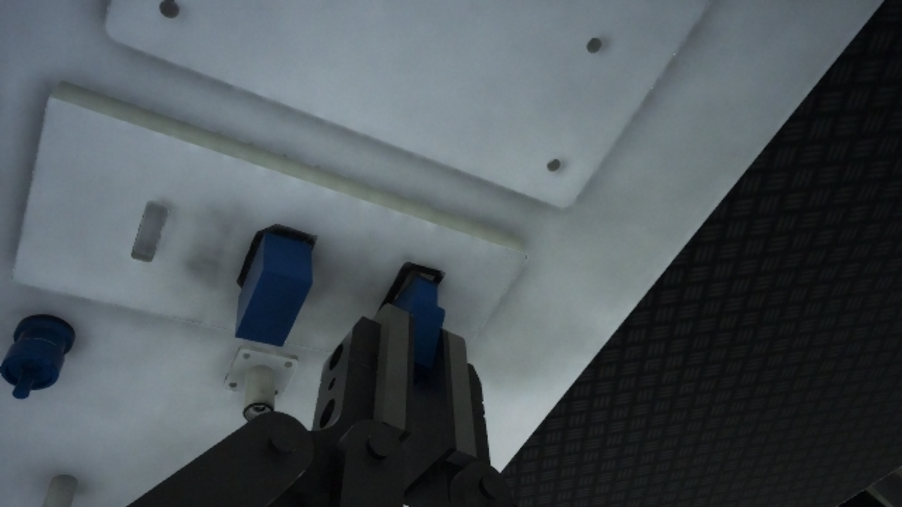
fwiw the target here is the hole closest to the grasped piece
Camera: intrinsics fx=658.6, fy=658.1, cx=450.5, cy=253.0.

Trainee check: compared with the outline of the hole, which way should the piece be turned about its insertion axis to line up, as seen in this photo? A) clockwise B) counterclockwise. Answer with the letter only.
B
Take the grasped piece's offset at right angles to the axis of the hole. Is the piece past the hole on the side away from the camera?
No
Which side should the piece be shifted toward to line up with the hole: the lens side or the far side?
the far side
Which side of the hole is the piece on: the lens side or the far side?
the lens side
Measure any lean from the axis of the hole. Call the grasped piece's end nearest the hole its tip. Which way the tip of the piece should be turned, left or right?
It should be turned to the left.
